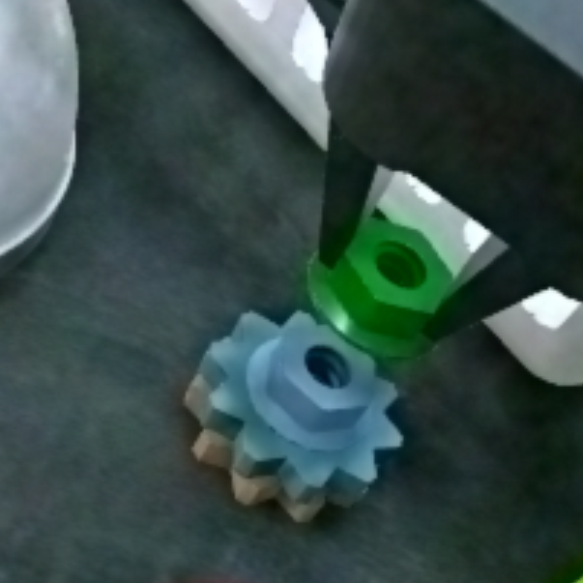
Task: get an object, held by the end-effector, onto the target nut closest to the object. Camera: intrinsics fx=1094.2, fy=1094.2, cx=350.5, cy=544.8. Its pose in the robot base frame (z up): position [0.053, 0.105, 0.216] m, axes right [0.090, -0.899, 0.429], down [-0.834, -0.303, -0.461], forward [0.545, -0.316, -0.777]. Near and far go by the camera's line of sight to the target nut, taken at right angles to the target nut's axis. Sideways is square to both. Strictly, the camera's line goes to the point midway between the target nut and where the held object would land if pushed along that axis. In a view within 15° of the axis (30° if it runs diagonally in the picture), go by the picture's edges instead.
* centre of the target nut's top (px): [329, 366]
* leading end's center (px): [376, 300]
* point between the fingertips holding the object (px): [390, 292]
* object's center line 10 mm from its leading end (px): [395, 271]
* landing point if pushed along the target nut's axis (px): [334, 359]
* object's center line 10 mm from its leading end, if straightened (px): [396, 270]
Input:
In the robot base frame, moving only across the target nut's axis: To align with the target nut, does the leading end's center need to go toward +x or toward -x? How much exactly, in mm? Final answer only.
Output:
3 mm -x
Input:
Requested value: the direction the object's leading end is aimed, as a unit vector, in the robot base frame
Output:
[0.02, -0.02, -1.00]
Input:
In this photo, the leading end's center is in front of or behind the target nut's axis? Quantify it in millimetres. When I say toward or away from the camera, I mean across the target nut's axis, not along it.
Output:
3 mm behind
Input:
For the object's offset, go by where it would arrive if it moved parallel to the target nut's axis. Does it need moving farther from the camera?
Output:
No.
